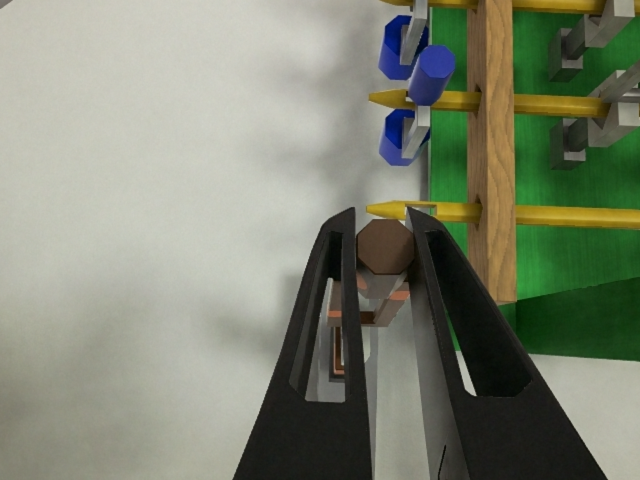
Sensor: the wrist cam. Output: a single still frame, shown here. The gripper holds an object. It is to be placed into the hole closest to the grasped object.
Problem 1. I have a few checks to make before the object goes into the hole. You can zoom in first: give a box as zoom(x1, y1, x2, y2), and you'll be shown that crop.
zoom(270, 260, 410, 400)
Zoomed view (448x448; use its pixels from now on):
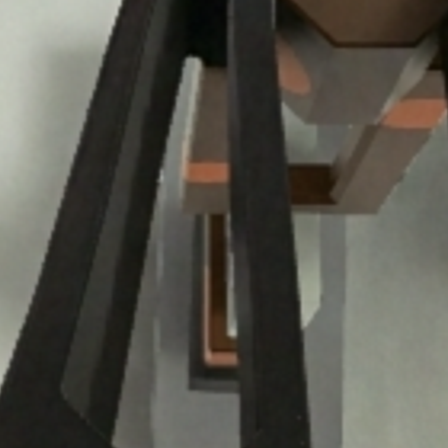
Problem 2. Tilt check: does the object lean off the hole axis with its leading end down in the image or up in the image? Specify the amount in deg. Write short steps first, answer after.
Leading end at (242, 288)
50 mm back along its center line: (271, 212)
If it were straight, that would be at (268, 297)
The difference has a component of 84.7 px up in the image
At about 9.73 px/mm, that's 84.7 / 9.73 = 8.7 mm
Its rear end leans asin(8.7 / 50) = 10° that way, so its leading end points down in the image
Final answer: 10° down
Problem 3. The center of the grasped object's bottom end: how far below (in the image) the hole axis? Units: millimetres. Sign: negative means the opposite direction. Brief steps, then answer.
Leading end at (242, 288), hole at (247, 298)
Gap along the axis ≈ 13.9 mm
Pushed straight in, it lands at (236, 286)
Its miss has a component of 11.6 px up in the image
Scale that way ≈ 7.39 px/mm
Offset = 11.6 / 7.39 = 1.6 mm
Final answer: -1.6
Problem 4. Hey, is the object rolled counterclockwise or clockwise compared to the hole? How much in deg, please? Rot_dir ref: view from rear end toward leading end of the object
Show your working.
Across its leading end, its midline runs from (203, 288) to (280, 288)
Matched to the hole, that would run from (203, 286) to (280, 290)
So it's rolled about 2° counterclockwise
Final answer: 2° counterclockwise
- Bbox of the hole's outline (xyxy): [187, 201, 307, 396]
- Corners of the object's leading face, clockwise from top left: (203, 212), (279, 212), (281, 366), (203, 366)
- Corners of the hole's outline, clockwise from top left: (194, 201), (307, 206), (301, 396), (187, 391)
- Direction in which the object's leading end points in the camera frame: [-0.02, 0.34, 0.94]
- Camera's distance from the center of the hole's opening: 25.9 cm
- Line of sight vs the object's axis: 10°
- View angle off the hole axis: 4°
